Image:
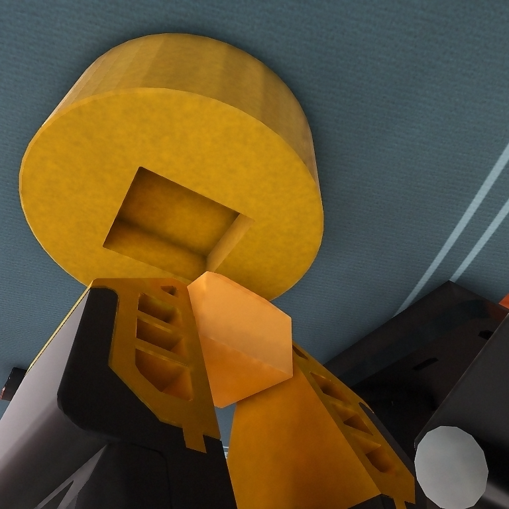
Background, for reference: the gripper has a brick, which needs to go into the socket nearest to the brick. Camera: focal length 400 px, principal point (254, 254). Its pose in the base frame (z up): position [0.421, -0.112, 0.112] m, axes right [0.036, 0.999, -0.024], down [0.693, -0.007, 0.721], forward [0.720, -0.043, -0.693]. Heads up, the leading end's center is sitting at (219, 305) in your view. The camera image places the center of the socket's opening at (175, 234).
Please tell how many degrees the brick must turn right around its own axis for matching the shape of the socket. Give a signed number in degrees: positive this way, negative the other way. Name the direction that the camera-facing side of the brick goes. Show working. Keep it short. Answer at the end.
Across its leading end, its midline runs from (183, 286) to (252, 322)
Matched to the socket, that would run from (179, 290) to (256, 318)
So it's rolled about 10° right
=> -10
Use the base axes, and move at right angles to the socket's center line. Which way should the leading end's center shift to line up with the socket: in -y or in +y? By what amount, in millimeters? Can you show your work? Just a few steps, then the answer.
Move right ≈ -17.4 mm, along [0.24, 0.97, 0.00]
Move away from the camera ≈ -12.5 mm, along [0.97, -0.24, 0.00]
y: -17.4 × 0.97 + -12.5 × -0.24 = -13.9 mm
=> -y, 13.9 mm
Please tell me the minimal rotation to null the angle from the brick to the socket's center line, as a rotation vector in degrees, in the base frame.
[-1, -1, 0]
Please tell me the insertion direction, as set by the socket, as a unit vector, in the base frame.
[0.00, 0.00, -1.00]
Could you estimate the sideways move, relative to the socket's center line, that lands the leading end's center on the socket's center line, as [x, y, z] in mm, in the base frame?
[-16.3, -13.8, 0.0]
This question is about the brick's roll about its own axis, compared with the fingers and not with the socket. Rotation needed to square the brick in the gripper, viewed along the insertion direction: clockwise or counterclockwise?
Counterclockwise
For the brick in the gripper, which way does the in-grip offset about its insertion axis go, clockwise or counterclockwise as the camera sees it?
clockwise
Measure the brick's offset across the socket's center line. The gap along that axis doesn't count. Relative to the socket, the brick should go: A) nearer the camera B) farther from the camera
A
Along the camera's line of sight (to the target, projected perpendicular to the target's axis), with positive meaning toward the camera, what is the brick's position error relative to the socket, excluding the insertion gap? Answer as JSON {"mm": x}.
{"mm": -12.5}
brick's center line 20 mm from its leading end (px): (212, 362)
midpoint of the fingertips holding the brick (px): (218, 314)
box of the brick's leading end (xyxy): [160, 265, 280, 337]
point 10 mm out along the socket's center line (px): (170, 256)
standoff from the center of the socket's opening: 16.0 mm
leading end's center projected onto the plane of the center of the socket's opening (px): (223, 268)
